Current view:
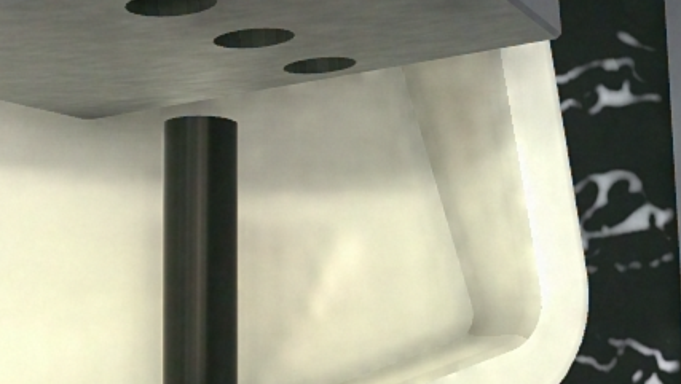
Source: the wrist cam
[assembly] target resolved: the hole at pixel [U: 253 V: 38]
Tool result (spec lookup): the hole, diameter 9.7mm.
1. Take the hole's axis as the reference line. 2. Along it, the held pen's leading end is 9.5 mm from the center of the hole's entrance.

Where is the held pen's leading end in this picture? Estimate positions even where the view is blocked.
(200, 123)
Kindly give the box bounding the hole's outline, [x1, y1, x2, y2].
[213, 28, 294, 48]
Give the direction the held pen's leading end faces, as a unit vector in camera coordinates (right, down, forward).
[0.00, -1.00, 0.07]
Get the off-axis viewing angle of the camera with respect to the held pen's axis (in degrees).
78 deg
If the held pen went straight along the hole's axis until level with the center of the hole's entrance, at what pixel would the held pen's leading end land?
(194, 45)
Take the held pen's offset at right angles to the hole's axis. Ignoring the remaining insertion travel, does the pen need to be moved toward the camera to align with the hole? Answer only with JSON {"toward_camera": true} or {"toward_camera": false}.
{"toward_camera": true}
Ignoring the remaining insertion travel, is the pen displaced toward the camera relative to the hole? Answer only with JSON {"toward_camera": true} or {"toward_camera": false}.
{"toward_camera": false}
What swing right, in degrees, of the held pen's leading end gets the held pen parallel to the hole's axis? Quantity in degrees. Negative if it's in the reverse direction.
-4
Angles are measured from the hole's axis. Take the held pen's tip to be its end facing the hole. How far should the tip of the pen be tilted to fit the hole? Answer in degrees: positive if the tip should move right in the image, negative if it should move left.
-4°
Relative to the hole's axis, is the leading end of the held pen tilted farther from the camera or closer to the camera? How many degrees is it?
farther, 2 deg
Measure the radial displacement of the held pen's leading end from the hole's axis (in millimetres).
7 mm
